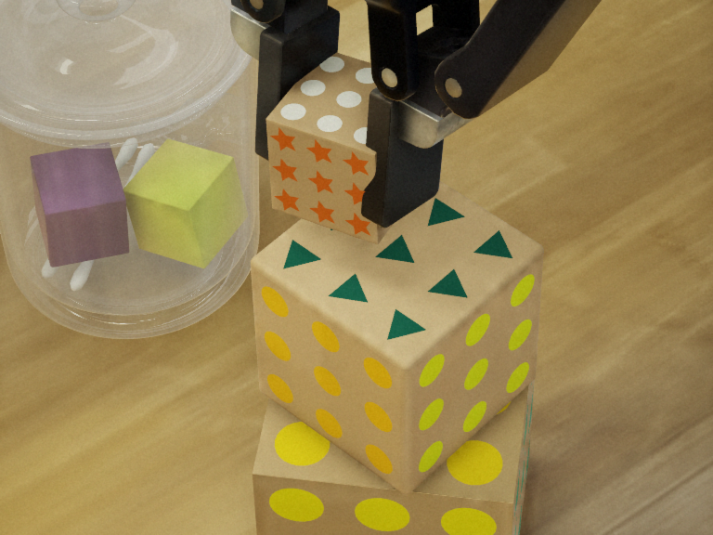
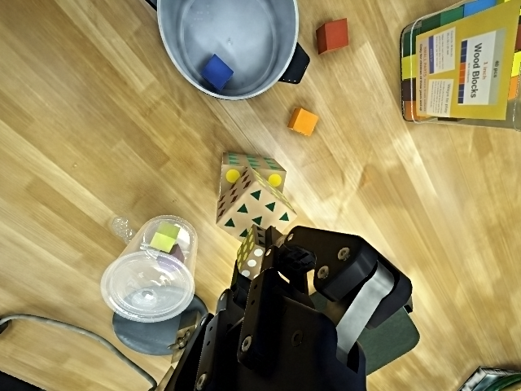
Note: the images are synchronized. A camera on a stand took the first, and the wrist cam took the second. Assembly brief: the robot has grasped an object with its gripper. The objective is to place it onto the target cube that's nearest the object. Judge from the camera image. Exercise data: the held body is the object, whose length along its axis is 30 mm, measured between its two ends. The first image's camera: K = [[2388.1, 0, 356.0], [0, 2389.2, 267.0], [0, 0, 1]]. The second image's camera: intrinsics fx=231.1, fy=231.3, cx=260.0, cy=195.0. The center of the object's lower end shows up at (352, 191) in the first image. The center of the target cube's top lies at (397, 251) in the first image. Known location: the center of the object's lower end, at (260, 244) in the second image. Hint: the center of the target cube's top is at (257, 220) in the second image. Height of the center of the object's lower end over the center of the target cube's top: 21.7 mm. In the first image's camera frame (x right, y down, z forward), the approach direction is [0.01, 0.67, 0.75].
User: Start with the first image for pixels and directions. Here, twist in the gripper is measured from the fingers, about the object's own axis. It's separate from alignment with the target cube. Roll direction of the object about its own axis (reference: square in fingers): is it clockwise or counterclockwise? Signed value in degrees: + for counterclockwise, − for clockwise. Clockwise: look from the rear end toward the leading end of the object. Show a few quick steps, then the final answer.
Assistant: Across its leading end, its midline runs from (299, 173) to (405, 208)
Square in the fingers, that would run from (308, 165) to (397, 217)
So it's rolled about 14° counterclockwise
Answer: 14

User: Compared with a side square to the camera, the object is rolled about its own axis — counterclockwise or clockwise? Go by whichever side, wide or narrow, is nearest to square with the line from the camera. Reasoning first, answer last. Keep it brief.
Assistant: Across its leading end, its midline runs from (299, 173) to (405, 208)
Square to the camera, that would run from (292, 193) to (411, 188)
So it's rolled about 29° clockwise
Answer: Clockwise

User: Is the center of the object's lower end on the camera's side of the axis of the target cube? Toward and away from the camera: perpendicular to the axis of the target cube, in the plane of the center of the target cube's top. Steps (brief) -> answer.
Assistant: The first image: leading end at (352, 191), target cube at (397, 251)
The second image: leading end at (260, 244), target cube at (257, 220)
Let g be the gap along the axis, d the offset away from the first image's camera, and s the offset to the right in the first image
s ≈ -11.2 mm
In the first image it looks 14.9 mm out along the axis: 0.67 g + 0.74 d + 0.01 s = 14.9
In the second image it looks -3.5 mm across the axis (right is positive): -0.97 d + 0.26 s = -3.5
Solving: g = 21.7 mm, d = 0.6 mm
Answer: No

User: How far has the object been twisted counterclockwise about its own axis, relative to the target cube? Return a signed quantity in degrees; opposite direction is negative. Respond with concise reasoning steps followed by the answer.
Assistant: Across its leading end, its midline runs from (299, 173) to (405, 208)
Matched to the target cube, that would run from (308, 164) to (396, 217)
So it's rolled about 15° counterclockwise
Answer: 15

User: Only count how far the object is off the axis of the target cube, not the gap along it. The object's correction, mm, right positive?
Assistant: 11.2 mm

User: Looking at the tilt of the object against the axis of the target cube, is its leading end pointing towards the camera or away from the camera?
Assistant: Towards
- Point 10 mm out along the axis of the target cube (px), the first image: (397, 224)
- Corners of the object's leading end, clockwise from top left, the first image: (327, 138), (432, 172), (377, 246), (270, 209)
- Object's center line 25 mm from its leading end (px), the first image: (349, 114)
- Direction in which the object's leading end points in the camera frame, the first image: [0.03, 0.71, 0.70]
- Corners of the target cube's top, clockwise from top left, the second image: (255, 180), (298, 216), (259, 255), (215, 225)
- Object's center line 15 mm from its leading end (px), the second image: (262, 255)
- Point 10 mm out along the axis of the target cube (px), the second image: (259, 225)
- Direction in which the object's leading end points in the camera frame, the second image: [-0.08, -0.37, 0.93]
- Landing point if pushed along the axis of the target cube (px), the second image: (257, 231)
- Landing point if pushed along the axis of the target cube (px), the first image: (353, 250)
